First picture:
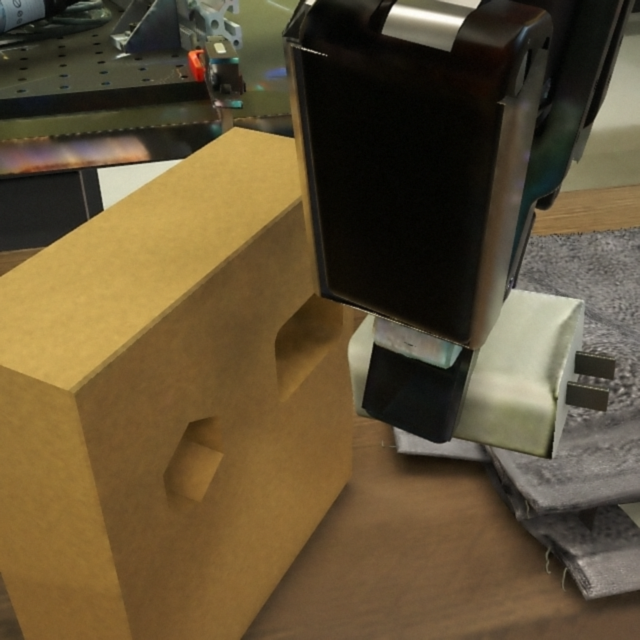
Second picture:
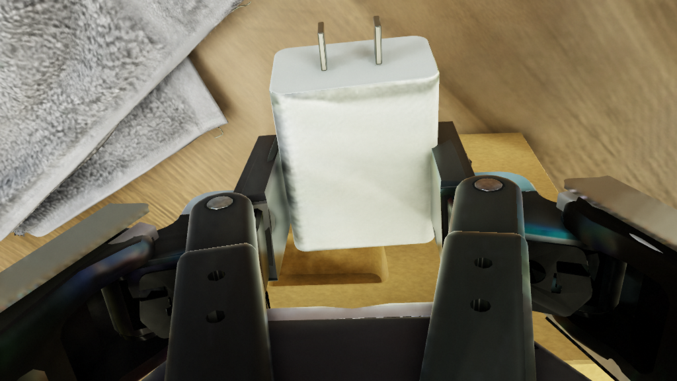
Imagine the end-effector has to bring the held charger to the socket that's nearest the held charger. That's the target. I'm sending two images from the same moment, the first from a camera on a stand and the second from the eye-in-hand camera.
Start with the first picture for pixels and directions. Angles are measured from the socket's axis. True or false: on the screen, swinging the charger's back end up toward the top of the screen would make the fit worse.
True

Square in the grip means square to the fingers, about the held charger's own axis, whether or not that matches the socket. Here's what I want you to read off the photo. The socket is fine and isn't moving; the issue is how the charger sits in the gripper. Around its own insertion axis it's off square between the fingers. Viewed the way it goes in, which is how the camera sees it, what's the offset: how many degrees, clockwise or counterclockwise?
2 degrees counterclockwise

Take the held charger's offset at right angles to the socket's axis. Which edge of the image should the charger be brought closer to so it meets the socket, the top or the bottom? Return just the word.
bottom

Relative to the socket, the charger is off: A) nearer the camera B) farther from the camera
A

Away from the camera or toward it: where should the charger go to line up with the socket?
Away from it

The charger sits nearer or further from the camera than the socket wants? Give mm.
Nearer, 17.5 mm.
